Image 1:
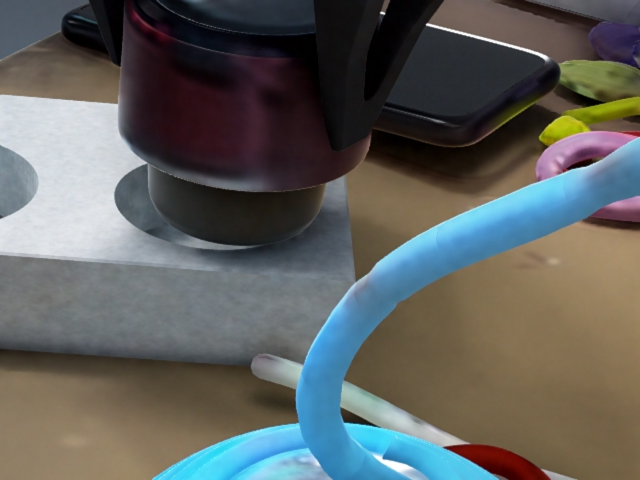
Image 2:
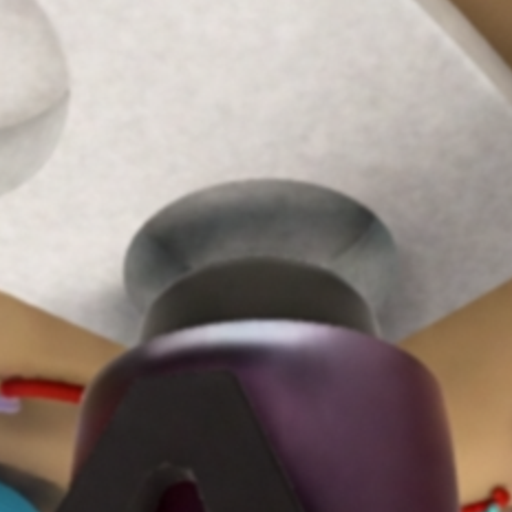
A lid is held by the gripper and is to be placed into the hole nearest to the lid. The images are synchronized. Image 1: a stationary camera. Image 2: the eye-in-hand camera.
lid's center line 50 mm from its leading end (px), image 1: (248,41)
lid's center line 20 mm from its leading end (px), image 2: (258,410)
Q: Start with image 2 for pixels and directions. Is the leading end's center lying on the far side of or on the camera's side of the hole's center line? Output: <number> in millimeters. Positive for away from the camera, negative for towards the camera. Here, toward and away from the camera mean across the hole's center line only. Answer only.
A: 10.2
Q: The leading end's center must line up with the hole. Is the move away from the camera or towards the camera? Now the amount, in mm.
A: towards, 10.2 mm
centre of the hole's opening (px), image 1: (210,200)
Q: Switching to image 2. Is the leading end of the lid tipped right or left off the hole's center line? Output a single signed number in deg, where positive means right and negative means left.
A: 1
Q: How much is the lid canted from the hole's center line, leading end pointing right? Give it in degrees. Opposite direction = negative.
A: 1
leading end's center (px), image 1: (234,206)
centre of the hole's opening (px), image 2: (260,281)
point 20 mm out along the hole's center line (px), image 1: (216,137)
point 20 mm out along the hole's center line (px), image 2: (263,367)
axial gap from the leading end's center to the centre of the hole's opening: 3.1 mm
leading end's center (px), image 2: (258,324)
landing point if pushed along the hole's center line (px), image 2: (257,312)
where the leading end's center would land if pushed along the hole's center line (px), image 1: (233,216)
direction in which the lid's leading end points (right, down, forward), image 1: [-0.10, 0.86, 0.50]
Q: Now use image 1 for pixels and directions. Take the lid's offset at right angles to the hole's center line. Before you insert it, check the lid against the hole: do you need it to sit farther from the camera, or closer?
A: Farther
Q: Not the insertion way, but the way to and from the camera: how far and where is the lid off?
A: 7.7 mm too close to the camera
